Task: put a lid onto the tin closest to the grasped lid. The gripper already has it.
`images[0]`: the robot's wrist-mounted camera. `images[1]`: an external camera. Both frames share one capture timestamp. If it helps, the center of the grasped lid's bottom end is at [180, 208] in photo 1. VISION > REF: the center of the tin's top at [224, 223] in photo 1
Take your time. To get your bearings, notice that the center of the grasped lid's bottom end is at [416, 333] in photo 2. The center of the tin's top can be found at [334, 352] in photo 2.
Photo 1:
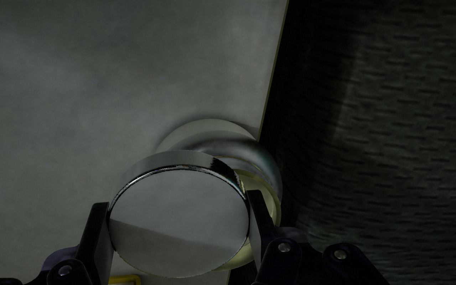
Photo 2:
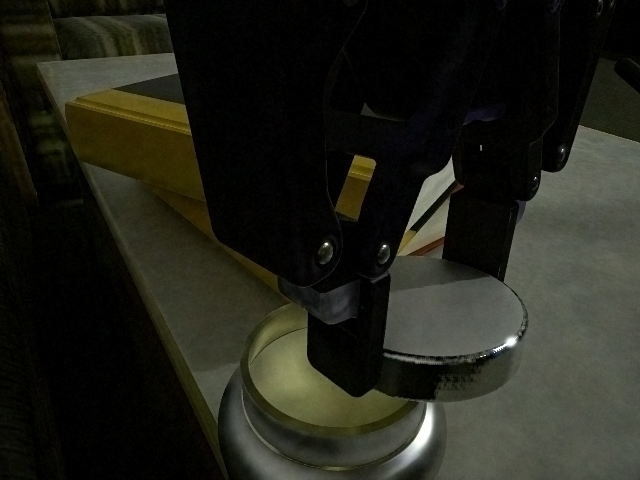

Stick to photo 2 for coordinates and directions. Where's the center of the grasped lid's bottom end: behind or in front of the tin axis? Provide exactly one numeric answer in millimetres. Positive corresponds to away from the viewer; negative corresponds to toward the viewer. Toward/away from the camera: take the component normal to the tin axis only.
8.0
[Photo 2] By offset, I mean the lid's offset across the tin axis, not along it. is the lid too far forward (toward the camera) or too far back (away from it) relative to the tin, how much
too far back, 8.0 mm
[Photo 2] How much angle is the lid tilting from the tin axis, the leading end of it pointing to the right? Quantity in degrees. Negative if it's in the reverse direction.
3.0
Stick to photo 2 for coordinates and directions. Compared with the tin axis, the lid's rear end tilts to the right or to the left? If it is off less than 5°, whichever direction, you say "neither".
neither
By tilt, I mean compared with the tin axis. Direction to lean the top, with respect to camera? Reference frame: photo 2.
Toward the camera.
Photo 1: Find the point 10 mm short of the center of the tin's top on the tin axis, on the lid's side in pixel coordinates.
[228, 235]
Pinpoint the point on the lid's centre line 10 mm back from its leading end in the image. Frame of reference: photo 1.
[180, 222]
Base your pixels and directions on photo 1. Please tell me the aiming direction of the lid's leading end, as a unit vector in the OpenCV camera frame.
[-0.12, -0.48, 0.87]
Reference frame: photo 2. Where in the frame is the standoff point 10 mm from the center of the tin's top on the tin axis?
[336, 329]
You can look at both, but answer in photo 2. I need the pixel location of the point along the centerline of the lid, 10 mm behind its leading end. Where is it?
[418, 306]
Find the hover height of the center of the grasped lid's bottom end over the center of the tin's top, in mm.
5.6 mm
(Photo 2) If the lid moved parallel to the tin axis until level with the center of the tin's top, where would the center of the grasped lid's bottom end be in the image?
[414, 346]
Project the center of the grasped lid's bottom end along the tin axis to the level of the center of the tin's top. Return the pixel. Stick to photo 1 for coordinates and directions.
[179, 202]
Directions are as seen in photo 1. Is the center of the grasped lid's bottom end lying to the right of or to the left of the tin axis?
Left
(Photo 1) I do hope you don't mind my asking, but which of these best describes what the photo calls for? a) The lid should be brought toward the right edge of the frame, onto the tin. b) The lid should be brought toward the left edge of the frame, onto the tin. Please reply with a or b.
a
